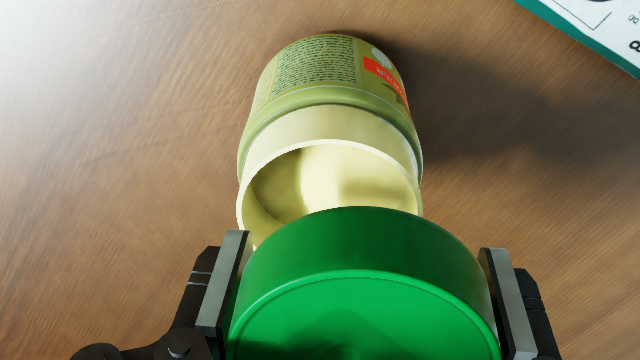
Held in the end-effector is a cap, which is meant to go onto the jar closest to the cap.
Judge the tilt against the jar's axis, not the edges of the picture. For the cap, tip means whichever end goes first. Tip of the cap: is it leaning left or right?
Right.
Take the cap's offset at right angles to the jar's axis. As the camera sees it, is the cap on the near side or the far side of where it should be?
the far side
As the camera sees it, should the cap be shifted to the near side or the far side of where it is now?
the near side
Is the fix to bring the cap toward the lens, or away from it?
Toward the lens, 0.9 mm.
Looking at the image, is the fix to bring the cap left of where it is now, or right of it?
The fix is to bring it left.
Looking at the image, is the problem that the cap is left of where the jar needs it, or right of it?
It's right of it.
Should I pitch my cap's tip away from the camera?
No.
